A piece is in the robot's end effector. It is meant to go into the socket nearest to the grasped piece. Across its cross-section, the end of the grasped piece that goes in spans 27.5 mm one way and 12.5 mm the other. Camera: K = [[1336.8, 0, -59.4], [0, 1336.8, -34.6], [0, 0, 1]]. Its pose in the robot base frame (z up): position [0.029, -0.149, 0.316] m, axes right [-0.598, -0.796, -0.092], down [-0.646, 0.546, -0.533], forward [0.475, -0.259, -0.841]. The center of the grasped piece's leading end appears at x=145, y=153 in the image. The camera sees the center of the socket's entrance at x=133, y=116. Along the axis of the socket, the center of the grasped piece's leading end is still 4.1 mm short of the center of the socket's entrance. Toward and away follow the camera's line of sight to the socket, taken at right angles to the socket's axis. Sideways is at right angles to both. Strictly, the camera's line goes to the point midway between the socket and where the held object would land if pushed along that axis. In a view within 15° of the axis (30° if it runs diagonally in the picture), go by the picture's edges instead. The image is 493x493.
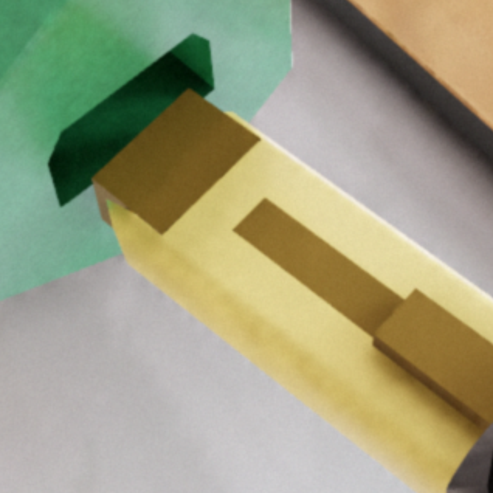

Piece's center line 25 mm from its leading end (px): x=269, y=248
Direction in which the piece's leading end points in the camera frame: [-0.64, -0.47, 0.60]
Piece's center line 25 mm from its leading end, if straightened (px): x=257, y=258
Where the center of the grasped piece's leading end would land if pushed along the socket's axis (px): x=128, y=138
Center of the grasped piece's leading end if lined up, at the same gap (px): x=150, y=132
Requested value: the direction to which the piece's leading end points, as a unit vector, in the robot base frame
[0.98, 0.10, -0.19]
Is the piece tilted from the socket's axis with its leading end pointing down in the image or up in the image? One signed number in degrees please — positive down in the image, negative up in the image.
5
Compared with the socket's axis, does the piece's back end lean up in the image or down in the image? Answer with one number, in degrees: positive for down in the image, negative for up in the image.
-5
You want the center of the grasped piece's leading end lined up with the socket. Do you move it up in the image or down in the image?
Up
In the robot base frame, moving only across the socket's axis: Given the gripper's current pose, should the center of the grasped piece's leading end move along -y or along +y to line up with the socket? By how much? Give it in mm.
1.7 mm -y
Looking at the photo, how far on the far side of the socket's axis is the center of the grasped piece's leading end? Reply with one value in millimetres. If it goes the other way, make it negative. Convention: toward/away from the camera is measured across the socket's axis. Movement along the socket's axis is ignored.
3.6
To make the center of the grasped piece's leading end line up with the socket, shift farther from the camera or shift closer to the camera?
Closer
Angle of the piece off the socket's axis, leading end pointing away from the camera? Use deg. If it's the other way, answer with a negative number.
-2
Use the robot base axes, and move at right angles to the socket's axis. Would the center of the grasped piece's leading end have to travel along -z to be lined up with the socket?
No
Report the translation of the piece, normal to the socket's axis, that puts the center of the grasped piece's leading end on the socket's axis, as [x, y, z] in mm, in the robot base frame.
[0.9, -1.7, 4.3]
